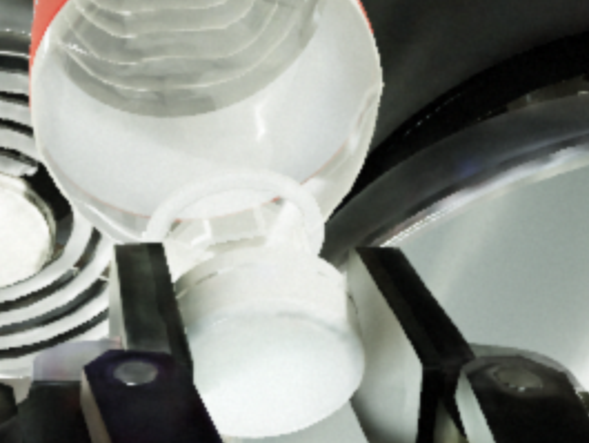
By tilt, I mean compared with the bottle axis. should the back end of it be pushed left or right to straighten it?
right
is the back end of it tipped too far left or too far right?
left
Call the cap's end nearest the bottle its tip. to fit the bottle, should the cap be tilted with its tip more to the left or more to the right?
left
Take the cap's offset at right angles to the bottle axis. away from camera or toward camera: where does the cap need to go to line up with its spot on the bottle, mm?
away from camera, 5.5 mm
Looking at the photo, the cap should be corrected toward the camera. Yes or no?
No
